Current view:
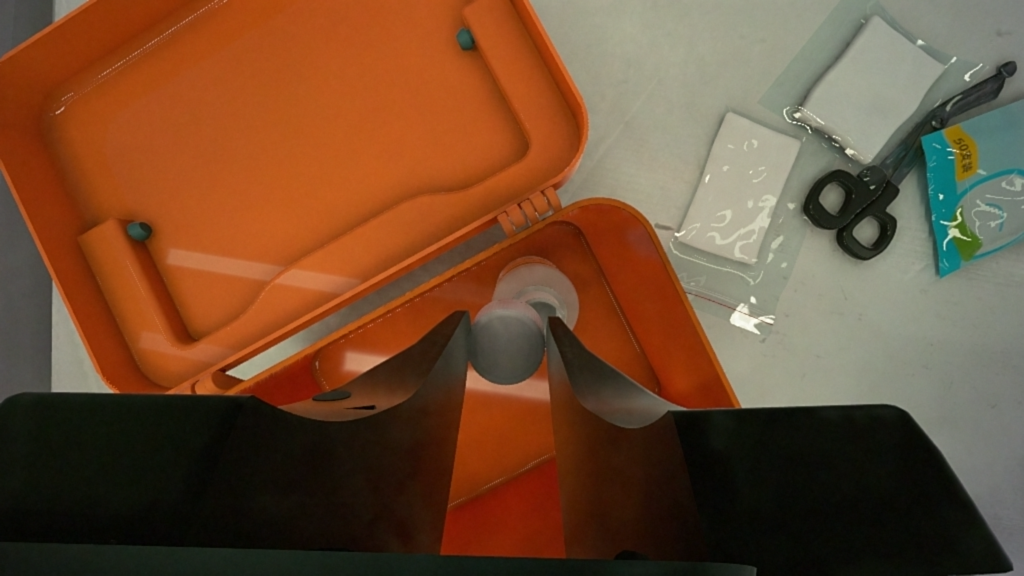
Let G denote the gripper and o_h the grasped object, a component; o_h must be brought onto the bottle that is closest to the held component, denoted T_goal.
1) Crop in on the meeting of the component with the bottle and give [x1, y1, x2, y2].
[380, 220, 580, 420]
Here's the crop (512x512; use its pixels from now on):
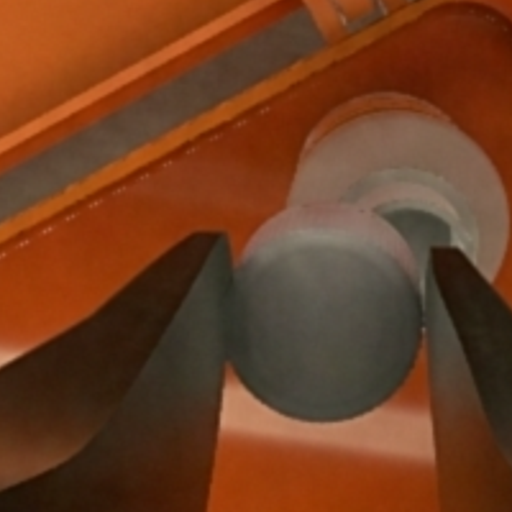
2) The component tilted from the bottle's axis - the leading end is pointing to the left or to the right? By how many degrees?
1.5° right
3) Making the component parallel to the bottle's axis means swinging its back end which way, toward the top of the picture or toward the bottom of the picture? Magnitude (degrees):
0.4° down
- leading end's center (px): (327, 291)
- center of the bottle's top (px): (408, 266)
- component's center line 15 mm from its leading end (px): (323, 318)
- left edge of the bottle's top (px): (339, 265)
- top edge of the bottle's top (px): (408, 198)
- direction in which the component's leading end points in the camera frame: [0.03, -0.13, 0.99]
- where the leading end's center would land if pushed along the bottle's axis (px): (328, 264)
